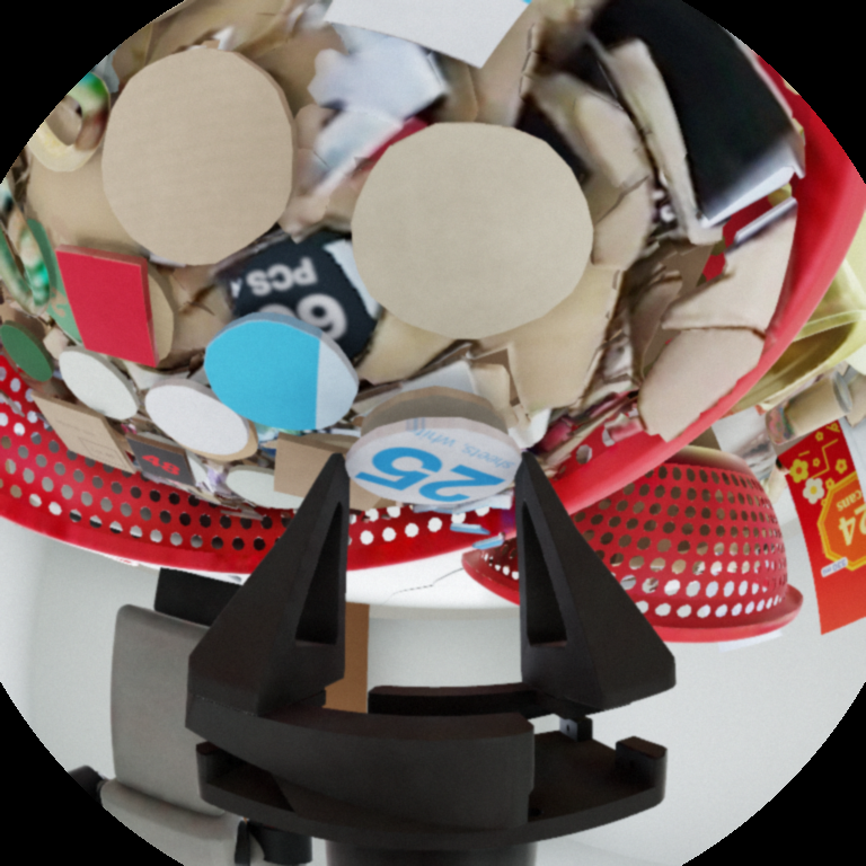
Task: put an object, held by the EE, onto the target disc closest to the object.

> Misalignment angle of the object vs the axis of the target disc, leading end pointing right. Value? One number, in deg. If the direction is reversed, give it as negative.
0
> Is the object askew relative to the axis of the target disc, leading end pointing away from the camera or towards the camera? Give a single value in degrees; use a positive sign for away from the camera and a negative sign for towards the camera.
-1
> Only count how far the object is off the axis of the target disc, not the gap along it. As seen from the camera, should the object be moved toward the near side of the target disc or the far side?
far
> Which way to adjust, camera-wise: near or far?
Far.
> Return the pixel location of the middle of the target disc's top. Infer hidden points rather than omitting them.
(434, 443)
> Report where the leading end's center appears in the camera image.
(433, 465)
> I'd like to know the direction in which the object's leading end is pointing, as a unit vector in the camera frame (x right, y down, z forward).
[-0.01, -0.84, 0.54]
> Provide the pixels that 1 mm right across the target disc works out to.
2.7
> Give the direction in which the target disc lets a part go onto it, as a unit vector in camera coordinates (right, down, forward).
[0.00, -0.83, 0.55]
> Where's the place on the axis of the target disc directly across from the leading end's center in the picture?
(434, 474)
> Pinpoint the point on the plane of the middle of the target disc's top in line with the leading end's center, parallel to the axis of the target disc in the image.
(433, 434)
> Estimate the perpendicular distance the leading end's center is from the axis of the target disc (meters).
0.007
